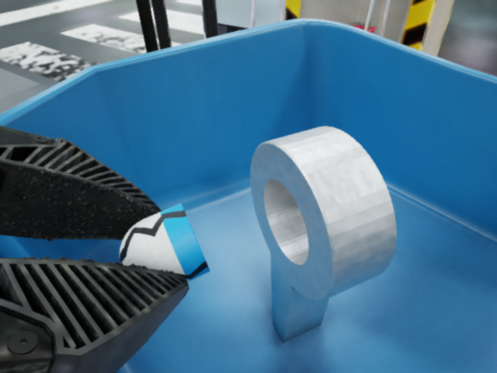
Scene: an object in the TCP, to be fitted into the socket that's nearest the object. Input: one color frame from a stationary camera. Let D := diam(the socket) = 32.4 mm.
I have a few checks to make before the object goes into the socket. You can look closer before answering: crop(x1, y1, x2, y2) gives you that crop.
crop(80, 63, 390, 373)
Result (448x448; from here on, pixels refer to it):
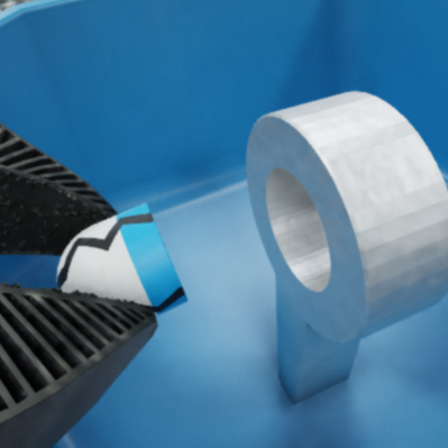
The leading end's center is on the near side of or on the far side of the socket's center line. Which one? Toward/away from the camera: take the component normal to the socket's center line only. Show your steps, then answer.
Leading end at (167, 251), socket at (295, 229)
Gap along the axis ≈ 30.6 mm
Pushed straight in, it lands at (274, 214)
Its miss has a component of 14.6 px to the far side
Scale that way ≈ 1.37 px/mm
Offset = 14.6 / 1.37 = 10.7 mm
Answer: far side
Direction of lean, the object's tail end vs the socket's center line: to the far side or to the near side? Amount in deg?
far side, 7°
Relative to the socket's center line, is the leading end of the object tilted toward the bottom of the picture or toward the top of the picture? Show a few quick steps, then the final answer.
Leading end at (167, 251)
20 mm back along its center line: (91, 285)
If it were straight, that would be at (88, 278)
The difference has a component of 7.2 px toward the bottom of the picture
At about 4.13 px/mm, that's 7.2 / 4.13 = 1.7 mm
Its tail end leans asin(1.7 / 20) = 5° that way, so its leading end points toward the top of the picture
Answer: up
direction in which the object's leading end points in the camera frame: [0.90, -0.39, 0.20]
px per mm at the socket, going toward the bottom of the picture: 4.0
